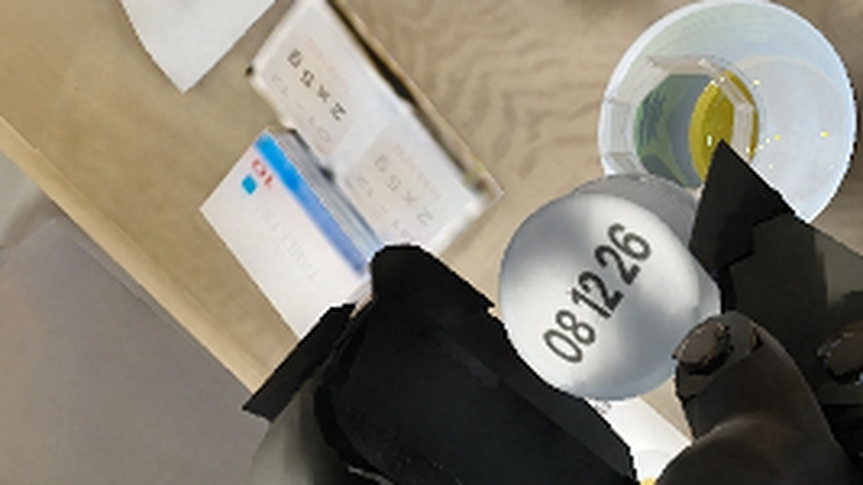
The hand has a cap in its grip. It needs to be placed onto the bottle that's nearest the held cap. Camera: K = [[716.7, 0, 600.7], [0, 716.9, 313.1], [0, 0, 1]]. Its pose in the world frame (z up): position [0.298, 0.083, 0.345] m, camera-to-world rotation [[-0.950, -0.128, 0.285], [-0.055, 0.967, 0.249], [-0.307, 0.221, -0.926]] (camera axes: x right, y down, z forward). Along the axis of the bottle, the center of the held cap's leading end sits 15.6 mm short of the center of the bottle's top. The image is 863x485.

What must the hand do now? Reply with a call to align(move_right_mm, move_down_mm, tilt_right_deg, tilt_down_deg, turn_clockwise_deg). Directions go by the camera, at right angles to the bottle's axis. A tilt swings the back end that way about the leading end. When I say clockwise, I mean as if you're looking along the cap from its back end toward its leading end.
align(2.0, -22.5, 2, -3, 0)

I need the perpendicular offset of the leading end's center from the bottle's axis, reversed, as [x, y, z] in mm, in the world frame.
[-0.6, -22.5, 0.0]

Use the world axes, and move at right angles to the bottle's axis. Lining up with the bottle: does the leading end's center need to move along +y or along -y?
-y

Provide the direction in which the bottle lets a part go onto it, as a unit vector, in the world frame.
[0.00, 0.00, -1.00]

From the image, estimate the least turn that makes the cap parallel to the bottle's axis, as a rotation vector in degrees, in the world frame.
[3, -1, 0]
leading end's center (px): (634, 270)
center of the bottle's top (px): (669, 130)
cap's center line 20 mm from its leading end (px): (593, 301)
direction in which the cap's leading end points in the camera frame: [0.33, -0.27, 0.90]
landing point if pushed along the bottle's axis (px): (656, 256)
